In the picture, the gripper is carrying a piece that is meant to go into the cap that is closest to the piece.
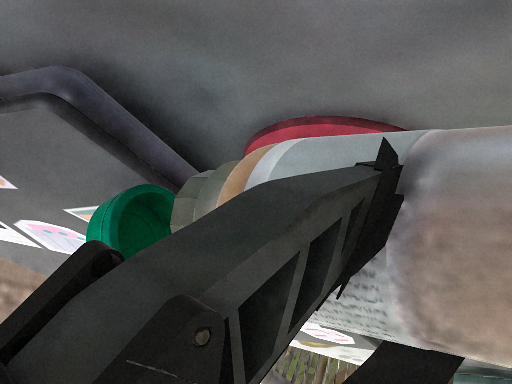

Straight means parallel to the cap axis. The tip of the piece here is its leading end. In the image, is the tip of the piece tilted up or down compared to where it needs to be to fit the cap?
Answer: up

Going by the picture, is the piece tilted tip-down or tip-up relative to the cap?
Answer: tip-up

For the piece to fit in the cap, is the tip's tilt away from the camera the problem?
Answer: Yes

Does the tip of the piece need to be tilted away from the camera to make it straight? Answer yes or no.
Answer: no

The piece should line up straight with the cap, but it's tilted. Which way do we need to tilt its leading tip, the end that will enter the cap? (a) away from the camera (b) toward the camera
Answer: b

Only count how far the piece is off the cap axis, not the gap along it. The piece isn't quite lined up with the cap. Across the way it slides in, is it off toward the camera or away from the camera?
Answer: away

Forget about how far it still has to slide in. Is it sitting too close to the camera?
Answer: No
